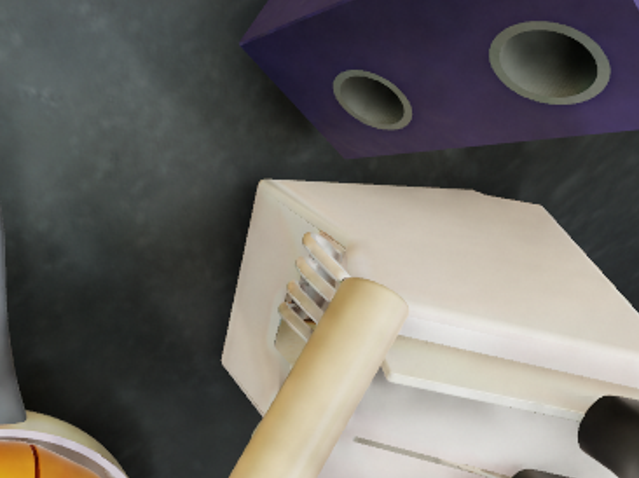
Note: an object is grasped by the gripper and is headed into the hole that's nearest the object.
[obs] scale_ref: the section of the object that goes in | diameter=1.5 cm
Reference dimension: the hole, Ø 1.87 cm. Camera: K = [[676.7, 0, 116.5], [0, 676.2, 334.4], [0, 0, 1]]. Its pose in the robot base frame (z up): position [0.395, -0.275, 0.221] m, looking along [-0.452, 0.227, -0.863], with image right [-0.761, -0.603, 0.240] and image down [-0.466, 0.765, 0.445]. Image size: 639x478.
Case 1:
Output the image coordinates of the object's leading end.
(377, 293)
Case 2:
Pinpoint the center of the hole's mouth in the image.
(546, 65)
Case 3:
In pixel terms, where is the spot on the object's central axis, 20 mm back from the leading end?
(330, 376)
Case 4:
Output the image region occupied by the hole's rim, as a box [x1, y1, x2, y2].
[499, 30, 597, 97]
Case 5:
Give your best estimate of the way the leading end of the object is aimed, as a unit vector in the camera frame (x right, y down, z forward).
[0.51, -0.85, 0.10]
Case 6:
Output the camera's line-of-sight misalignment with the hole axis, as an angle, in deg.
52
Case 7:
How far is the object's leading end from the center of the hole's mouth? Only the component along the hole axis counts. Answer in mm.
56.8 mm
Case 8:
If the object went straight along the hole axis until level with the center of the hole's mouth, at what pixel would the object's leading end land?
(518, 75)
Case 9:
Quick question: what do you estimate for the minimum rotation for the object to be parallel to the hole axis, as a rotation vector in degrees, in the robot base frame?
[-2, 1, -3]
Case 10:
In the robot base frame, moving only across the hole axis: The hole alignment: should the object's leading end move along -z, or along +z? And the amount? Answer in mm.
6.5 mm +z
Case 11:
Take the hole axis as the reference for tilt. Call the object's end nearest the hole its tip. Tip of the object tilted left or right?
Left
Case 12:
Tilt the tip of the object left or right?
Right
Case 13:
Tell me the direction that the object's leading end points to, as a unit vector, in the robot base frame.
[-0.03, -0.94, -0.34]
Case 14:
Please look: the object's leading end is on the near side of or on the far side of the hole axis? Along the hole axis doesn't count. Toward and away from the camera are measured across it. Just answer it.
far side
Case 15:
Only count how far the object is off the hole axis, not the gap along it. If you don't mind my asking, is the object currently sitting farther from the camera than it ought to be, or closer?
farther
